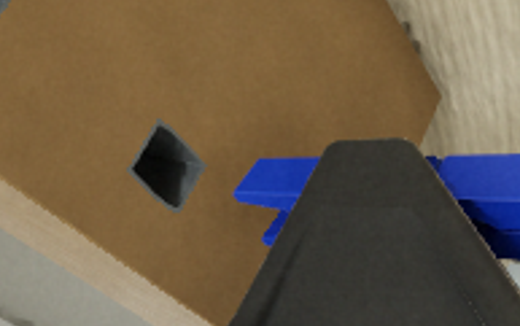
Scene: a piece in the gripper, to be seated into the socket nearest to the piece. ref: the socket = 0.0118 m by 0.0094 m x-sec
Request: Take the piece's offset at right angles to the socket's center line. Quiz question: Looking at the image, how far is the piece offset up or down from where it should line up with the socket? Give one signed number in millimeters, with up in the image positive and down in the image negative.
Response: -2.4 mm
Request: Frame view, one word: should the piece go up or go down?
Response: up
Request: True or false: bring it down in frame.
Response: False
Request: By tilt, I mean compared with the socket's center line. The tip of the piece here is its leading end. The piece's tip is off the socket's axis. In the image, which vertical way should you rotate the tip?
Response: Up
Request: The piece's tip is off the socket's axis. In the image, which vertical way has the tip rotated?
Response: Down
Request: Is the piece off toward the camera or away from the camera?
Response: away from the camera
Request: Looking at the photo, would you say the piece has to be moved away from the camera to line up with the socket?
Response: No
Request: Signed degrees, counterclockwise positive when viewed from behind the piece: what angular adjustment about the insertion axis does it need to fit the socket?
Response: +17
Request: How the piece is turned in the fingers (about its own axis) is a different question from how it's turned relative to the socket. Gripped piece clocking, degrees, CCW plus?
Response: -17°
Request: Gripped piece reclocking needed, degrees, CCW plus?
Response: +17°
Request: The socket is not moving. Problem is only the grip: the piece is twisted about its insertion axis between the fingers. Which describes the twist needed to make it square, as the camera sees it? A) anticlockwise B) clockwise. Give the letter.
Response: A
